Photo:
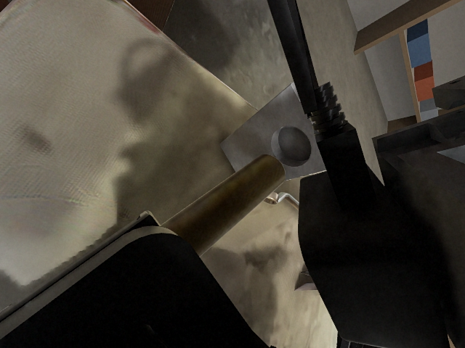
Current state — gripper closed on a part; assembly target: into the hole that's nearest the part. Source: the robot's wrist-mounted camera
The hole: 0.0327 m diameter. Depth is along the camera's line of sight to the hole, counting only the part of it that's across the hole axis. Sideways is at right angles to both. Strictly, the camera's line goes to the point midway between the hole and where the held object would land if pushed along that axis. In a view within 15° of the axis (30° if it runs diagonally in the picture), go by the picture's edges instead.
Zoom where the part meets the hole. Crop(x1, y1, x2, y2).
crop(160, 90, 350, 280)
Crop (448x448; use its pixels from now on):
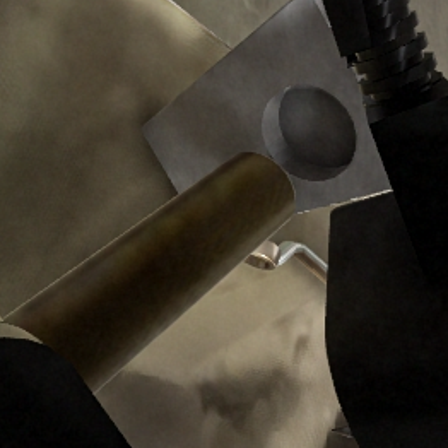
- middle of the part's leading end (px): [264, 184]
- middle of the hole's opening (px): [305, 135]
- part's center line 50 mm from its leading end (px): [155, 270]
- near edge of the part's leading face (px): [286, 168]
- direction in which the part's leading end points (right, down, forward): [0.73, -0.51, 0.46]
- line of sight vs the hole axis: 37°
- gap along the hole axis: 10.5 mm
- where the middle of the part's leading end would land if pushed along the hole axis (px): [280, 171]
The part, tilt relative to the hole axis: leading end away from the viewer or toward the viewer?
toward
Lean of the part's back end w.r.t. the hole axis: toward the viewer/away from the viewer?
away
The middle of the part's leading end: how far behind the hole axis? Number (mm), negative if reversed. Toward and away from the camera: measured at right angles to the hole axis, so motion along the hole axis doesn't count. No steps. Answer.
17.5
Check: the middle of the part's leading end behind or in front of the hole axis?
behind
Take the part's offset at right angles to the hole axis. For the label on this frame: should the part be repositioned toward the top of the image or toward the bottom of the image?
Top
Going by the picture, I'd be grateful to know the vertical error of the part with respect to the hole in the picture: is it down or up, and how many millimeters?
Down, 4.9 mm
